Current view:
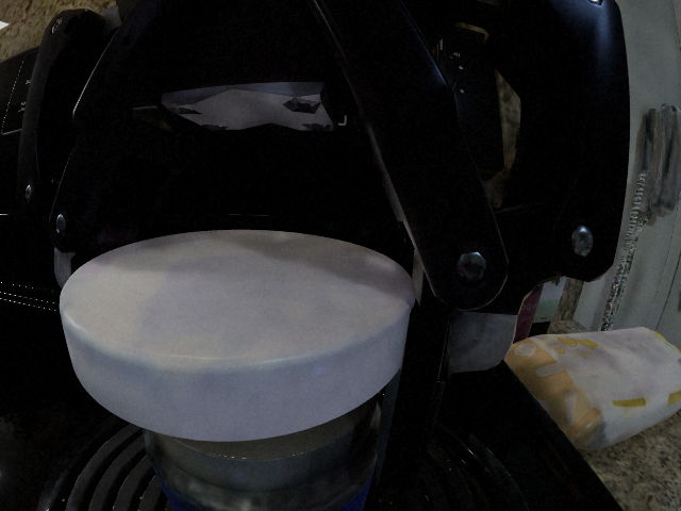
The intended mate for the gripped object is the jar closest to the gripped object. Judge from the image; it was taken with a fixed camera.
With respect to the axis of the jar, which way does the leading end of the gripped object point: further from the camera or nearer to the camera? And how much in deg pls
Nearer, 2°
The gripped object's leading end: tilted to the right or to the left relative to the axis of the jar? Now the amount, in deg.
0°
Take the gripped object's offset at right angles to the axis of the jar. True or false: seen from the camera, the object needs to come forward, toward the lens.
False
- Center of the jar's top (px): (258, 362)
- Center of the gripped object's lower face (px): (238, 317)
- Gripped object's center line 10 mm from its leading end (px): (235, 269)
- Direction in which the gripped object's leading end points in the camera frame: [-0.06, 0.96, 0.26]
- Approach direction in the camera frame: [-0.08, 0.95, 0.29]
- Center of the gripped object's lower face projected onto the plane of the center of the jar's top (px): (243, 379)
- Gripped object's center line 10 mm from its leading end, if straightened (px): (235, 270)
